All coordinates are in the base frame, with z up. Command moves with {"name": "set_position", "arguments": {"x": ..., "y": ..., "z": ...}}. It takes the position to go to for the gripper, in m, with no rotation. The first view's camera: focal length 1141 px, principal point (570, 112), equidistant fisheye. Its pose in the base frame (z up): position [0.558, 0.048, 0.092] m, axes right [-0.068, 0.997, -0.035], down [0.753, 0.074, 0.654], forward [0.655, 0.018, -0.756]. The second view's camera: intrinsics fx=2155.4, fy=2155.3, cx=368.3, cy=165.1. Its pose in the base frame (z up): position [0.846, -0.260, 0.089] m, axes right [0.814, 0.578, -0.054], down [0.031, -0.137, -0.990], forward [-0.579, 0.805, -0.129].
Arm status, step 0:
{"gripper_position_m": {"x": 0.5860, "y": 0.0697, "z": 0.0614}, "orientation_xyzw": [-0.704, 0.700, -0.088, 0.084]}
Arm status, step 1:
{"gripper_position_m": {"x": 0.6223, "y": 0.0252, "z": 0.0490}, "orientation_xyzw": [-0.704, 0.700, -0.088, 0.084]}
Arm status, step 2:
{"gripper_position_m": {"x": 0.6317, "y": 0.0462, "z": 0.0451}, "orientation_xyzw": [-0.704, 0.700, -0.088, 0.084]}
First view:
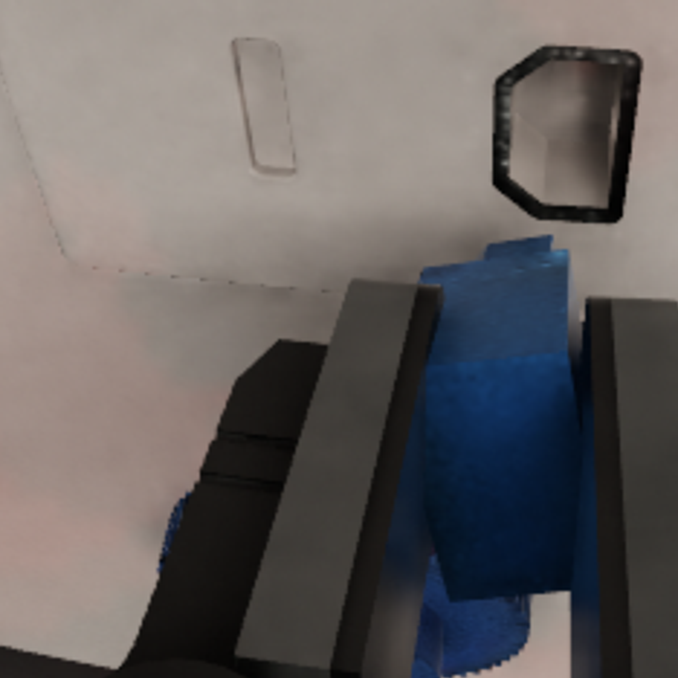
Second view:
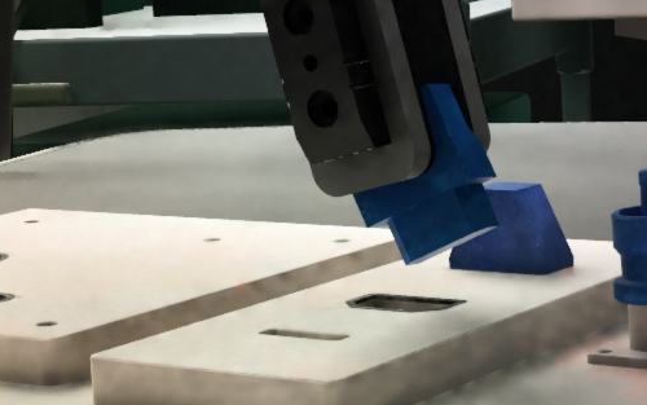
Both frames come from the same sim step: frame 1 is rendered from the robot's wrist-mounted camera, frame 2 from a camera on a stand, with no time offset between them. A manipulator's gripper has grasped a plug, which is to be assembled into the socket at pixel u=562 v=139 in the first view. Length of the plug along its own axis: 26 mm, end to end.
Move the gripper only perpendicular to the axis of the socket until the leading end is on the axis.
{"name": "set_position", "arguments": {"x": 0.6188, "y": 0.0487, "z": 0.0451}}
